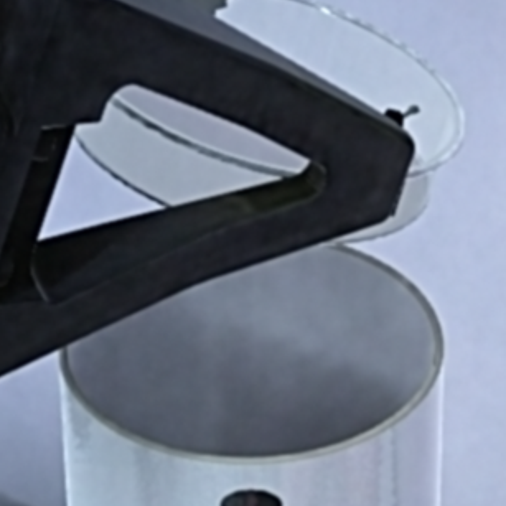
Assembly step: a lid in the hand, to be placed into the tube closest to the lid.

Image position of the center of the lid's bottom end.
(247, 144)
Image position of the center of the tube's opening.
(250, 341)
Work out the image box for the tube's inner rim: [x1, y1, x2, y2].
[66, 236, 435, 456]
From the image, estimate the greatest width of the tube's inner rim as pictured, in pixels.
369 px
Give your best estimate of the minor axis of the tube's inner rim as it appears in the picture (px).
219 px
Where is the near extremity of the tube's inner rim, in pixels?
(252, 456)
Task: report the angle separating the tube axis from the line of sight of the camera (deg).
53°
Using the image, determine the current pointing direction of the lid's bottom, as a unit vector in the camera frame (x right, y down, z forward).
[-0.24, 0.83, 0.49]
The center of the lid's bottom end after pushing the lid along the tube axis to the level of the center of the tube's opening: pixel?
(250, 344)
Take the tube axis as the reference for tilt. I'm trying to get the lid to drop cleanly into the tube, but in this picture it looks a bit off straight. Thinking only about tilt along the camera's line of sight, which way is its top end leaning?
Away from the camera
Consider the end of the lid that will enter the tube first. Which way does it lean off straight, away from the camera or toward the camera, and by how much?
Toward the camera, 6°
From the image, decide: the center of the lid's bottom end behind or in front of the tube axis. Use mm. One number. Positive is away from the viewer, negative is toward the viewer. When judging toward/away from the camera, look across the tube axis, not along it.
-0.9
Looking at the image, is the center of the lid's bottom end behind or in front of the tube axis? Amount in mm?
In front, 0.9 mm
